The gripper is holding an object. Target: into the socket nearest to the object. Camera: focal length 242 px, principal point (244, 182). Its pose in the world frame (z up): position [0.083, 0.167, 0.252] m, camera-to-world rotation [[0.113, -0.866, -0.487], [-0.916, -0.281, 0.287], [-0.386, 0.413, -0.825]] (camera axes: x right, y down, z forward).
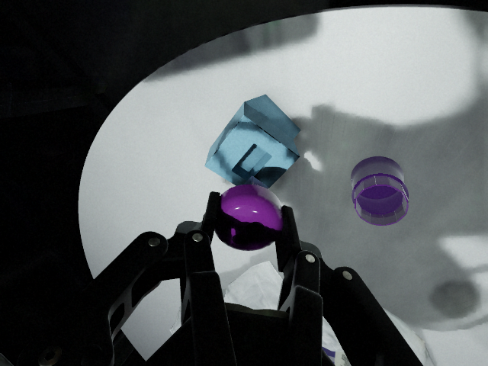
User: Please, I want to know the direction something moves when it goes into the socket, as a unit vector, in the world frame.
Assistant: [0.08, 0.39, -0.92]
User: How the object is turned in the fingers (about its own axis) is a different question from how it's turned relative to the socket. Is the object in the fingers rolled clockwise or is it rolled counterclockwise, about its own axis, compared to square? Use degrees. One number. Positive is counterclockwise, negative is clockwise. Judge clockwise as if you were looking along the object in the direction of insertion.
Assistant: -24
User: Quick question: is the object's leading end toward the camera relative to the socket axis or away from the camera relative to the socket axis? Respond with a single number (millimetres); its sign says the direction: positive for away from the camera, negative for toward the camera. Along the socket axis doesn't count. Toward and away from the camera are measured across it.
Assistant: 10.1
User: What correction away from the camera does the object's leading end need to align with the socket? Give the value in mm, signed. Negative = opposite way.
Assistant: -10.1
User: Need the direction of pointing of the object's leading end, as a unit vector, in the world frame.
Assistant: [0.08, 0.38, -0.92]
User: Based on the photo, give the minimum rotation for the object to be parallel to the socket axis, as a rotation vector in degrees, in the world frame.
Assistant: [0, 0, 0]
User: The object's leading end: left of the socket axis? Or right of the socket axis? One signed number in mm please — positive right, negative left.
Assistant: -2.8
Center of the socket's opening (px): (251, 163)
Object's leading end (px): (248, 193)
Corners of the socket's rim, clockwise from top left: (254, 143), (272, 156), (248, 182), (230, 170)
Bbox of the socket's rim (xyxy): [230, 143, 272, 182]
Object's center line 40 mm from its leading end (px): (248, 232)
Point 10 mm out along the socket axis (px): (251, 169)
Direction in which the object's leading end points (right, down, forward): [0.02, -0.56, 0.83]
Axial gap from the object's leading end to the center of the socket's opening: 26.4 mm
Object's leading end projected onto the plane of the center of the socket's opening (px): (248, 174)
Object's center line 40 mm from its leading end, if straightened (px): (248, 232)
